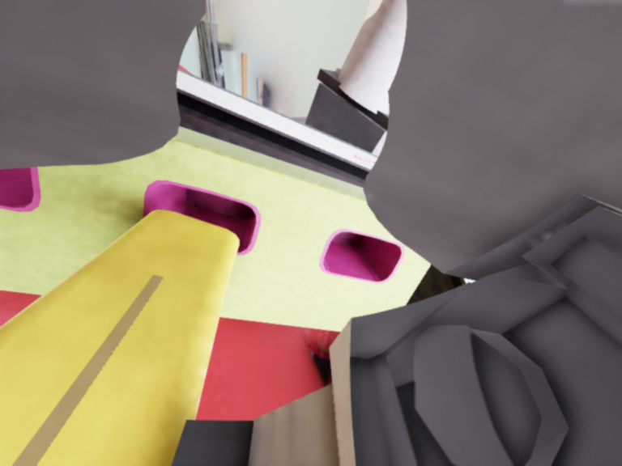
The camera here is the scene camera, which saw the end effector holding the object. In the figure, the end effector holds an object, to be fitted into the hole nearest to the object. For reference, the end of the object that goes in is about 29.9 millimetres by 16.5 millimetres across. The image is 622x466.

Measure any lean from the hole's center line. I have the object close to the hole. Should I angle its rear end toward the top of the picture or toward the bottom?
Top

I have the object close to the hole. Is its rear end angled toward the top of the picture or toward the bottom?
Bottom

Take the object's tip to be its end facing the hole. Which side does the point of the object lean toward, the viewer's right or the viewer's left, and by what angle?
The viewer's right, 6°

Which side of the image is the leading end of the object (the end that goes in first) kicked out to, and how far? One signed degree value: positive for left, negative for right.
-6°

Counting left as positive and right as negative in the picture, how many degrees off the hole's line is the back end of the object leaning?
6°

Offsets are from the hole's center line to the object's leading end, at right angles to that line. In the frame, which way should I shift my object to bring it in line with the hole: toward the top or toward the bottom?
top

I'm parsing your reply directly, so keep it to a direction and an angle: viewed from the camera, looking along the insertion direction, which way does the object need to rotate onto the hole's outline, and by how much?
counterclockwise 6°

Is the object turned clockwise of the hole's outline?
Yes.

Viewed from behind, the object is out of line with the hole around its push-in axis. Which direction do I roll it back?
Counterclockwise

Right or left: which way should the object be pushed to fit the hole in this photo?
It should be pushed to the right.
